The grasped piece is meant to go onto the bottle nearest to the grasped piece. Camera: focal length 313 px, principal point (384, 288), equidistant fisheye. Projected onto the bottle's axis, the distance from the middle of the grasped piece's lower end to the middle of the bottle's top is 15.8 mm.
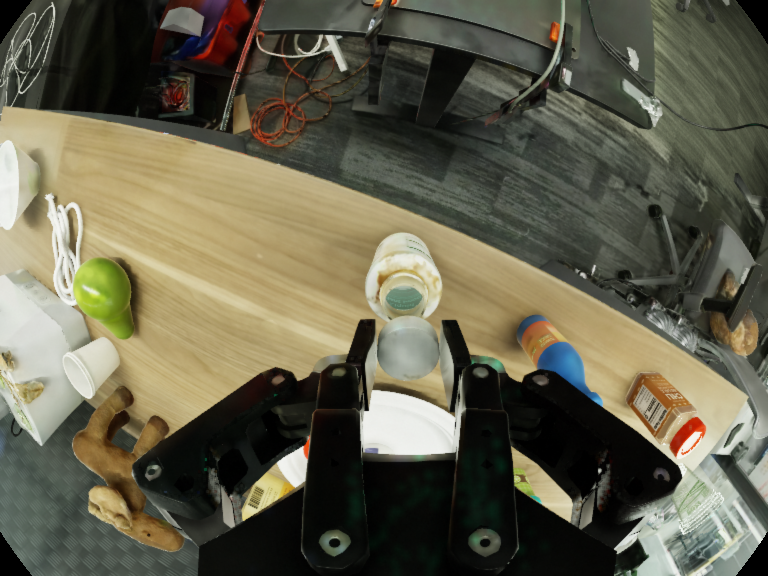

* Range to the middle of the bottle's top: 15.0 cm
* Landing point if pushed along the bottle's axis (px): (407, 327)
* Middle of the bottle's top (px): (404, 304)
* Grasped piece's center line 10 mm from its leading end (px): (408, 354)
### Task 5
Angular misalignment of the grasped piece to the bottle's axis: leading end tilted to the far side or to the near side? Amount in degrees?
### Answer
0 deg
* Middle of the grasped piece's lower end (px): (407, 342)
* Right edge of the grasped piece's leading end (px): (438, 341)
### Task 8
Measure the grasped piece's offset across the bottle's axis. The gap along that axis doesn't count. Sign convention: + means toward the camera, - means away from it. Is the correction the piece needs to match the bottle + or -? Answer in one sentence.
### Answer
The correction is +.
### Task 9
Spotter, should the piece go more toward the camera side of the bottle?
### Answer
Yes
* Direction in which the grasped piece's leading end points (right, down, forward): [0.05, -0.32, 0.94]
